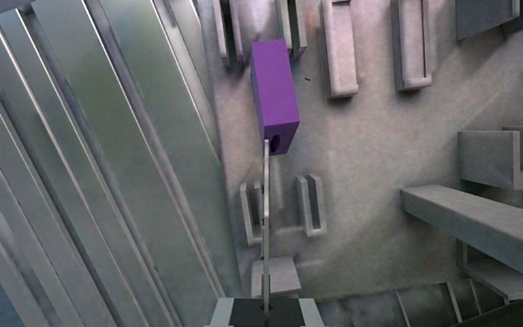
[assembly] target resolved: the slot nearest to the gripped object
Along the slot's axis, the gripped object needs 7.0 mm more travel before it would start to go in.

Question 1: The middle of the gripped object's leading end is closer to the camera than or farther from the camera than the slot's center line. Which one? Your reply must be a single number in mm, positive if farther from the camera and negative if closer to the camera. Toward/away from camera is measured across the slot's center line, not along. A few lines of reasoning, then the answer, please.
Leading end at [266, 158], slot at [274, 144]
Gap along the axis ≈ 7.0 mm
Pushed straight in, it lands at [263, 143]
Its miss has a component of 3.1 px closer to the camera
Scale that way ≈ 0.52 px/mm
Offset = 3.1 / 0.52 = 6.0 mm
Answer: -6.0
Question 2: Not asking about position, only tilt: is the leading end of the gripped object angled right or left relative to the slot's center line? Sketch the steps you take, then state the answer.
Leading end at [266, 158]
50 mm back along its center line: [265, 276]
If it were straight, that would be at [283, 272]
The difference has a component of 16.0 px left
At about 2.51 px/mm, that's 16.0 / 2.51 = 6.4 mm
Its rear end leans asin(6.4 / 50) = 7° that way, so its leading end points right
Answer: Right
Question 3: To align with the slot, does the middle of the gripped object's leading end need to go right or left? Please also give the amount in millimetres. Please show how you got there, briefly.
Leading end at [266, 158], slot at [274, 144]
Gap along the axis ≈ 7.0 mm
Pushed straight in, it lands at [263, 143]
Its miss has a component of 10.5 px left
Scale that way ≈ 2.11 px/mm
Offset = 10.5 / 2.11 = 5.0 mm
Answer: 5.0 mm right
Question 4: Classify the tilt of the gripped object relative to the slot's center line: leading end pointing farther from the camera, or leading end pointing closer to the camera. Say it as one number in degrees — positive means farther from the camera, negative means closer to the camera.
17
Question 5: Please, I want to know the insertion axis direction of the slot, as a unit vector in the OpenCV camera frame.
[-0.14, -0.97, 0.18]
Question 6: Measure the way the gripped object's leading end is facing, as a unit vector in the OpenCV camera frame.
[0.01, -0.89, 0.45]
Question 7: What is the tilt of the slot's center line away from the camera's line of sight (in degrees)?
76
